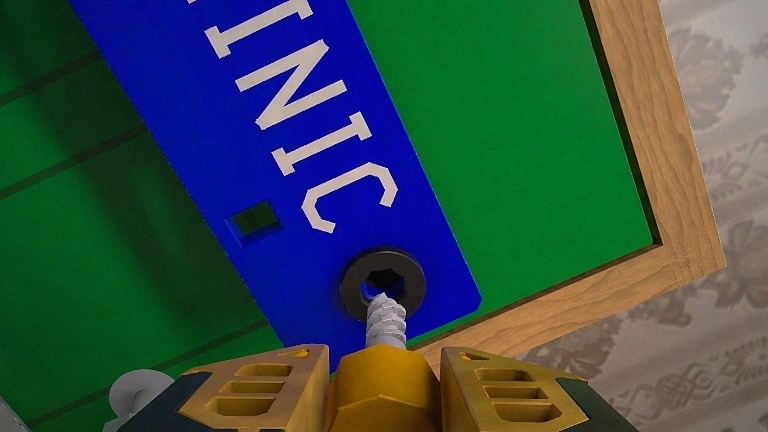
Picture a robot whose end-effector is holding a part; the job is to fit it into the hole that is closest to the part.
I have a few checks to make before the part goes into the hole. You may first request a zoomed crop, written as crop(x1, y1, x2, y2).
crop(320, 240, 510, 430)
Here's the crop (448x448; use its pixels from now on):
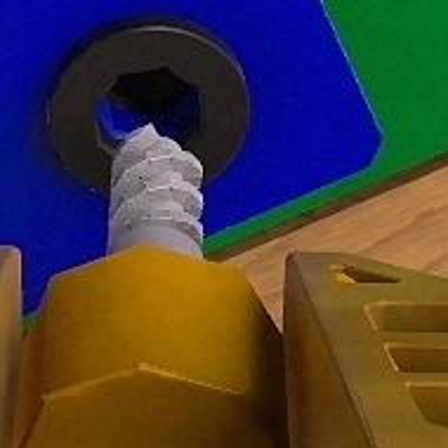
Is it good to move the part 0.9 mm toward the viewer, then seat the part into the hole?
Not yet. That move goes the wrong way. Swing the part's rear end 8.2 degrees to the right and 6.4 degrees toward the viewer, pivoting on its leading end. Shift the part 0.9 mm away from the viewer. Then guide it straight in.
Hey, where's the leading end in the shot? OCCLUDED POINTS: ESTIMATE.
[156, 155]
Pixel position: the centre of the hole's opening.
[150, 118]
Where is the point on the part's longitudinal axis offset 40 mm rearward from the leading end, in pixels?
[150, 427]
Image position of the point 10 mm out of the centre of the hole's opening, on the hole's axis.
[159, 163]
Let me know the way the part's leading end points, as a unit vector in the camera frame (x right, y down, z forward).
[0.02, -0.54, 0.84]
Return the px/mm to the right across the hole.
8.5
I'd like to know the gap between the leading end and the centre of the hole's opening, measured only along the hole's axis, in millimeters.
9.7 mm
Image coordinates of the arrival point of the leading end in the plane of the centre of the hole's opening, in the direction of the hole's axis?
[148, 111]
